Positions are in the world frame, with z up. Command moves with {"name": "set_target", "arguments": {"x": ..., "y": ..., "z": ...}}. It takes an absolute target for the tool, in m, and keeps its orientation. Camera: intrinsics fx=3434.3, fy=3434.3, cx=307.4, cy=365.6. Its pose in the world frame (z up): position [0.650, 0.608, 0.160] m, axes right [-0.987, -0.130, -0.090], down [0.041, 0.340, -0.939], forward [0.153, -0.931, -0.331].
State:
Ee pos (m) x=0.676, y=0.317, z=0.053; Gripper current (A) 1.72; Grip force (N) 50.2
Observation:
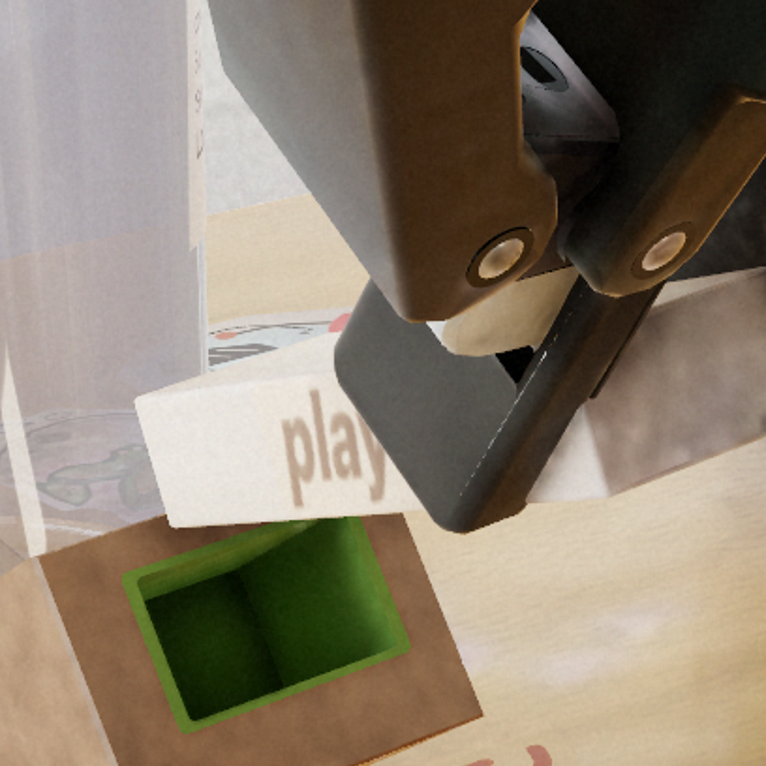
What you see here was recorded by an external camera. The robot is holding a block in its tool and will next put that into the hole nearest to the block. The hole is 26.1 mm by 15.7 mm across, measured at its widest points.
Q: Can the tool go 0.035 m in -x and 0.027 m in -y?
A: {"name": "set_target", "arguments": {"x": 0.641, "y": 0.290, "z": 0.053}}
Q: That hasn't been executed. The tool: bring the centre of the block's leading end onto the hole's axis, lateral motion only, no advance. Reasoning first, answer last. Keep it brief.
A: Now at x=0.676, y=0.317, z=0.053
Move by x=-0.004, y=0.009, z=-0.016
x: 0.676 - 0.004 = 0.672
y: 0.317 + 0.009 = 0.326
z: 0.053 - 0.016 = 0.037
Answer: {"name": "set_target", "arguments": {"x": 0.672, "y": 0.326, "z": 0.037}}
